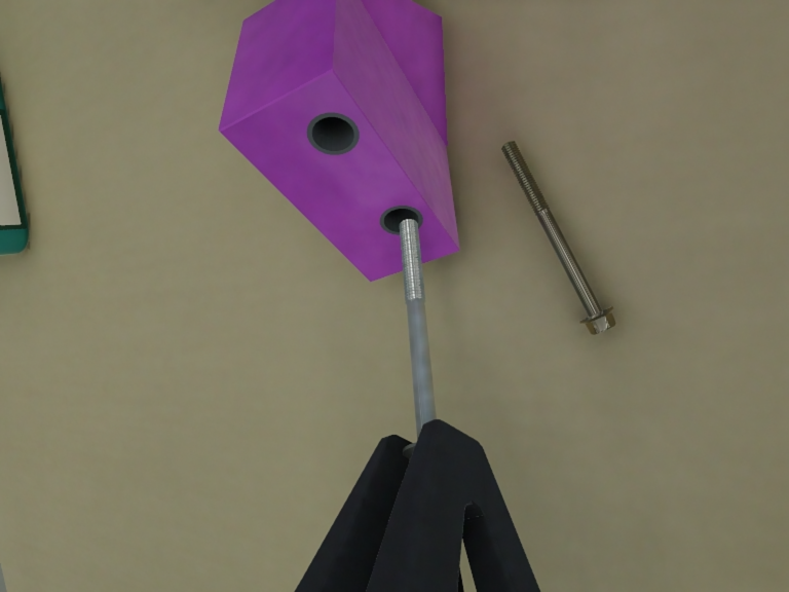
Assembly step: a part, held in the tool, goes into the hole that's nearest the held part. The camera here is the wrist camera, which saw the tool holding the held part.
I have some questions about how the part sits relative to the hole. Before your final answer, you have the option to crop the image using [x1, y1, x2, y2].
[340, 170, 500, 330]
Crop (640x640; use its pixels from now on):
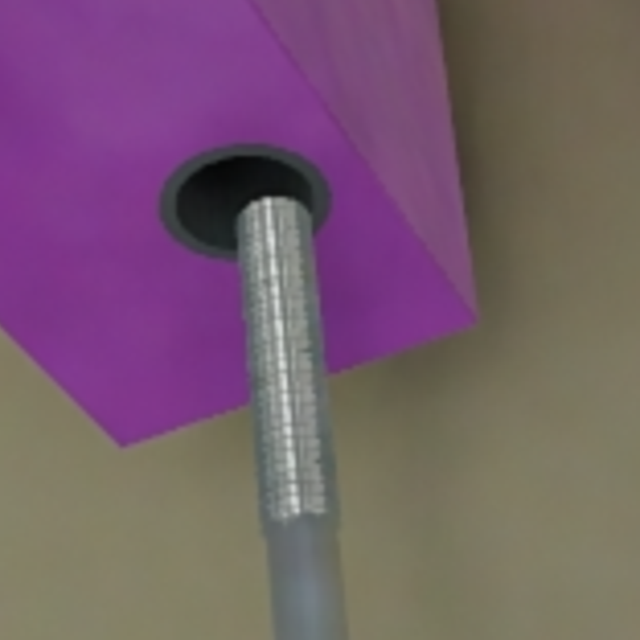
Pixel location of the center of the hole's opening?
(244, 204)
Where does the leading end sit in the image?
(272, 214)
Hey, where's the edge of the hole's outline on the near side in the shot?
(241, 155)
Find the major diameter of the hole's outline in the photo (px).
141
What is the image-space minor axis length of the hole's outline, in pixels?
95
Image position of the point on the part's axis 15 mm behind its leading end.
(289, 402)
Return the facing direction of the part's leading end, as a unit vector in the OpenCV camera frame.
[-0.05, -0.83, 0.55]
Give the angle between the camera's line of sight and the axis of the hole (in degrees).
48
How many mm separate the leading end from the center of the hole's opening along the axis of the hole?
3.9 mm
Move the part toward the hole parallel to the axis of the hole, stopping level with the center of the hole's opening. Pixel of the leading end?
(269, 170)
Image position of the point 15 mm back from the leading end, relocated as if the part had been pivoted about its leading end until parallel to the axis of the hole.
(285, 401)
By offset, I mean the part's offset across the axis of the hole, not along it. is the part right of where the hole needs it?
yes
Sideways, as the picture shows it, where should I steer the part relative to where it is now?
Further left
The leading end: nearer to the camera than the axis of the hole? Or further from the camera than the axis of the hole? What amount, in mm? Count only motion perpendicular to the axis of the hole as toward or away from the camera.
3.1 mm nearer
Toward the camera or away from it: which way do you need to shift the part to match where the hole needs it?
Away
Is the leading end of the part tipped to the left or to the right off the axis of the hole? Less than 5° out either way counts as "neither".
neither
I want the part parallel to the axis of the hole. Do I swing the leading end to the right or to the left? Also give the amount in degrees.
1° right
